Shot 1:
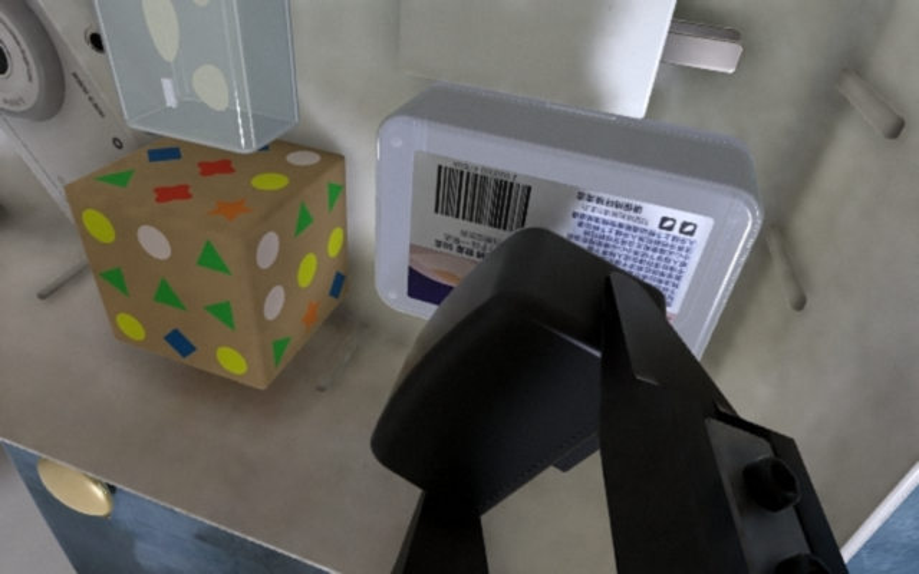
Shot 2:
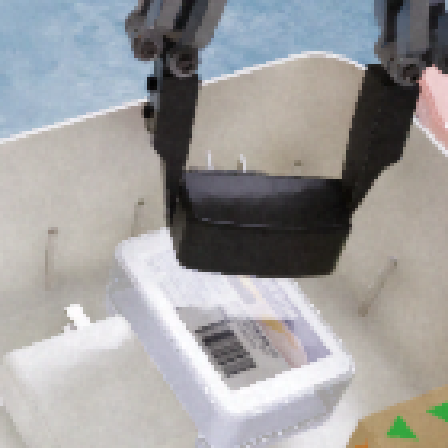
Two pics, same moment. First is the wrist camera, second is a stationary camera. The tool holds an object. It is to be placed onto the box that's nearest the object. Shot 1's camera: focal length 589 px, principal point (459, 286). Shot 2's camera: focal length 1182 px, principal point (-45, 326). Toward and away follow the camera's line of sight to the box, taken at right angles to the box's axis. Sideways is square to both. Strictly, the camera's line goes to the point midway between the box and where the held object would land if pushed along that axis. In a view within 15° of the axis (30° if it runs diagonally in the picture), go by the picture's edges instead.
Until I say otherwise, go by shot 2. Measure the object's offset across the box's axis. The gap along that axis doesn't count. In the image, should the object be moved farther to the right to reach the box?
Yes
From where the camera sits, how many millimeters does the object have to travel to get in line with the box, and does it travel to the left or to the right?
0.6 mm, to the right
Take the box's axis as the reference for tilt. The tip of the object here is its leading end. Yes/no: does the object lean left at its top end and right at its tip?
yes
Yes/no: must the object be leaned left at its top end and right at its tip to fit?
no
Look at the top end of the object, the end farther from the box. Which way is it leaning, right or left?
Left
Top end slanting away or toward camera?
away
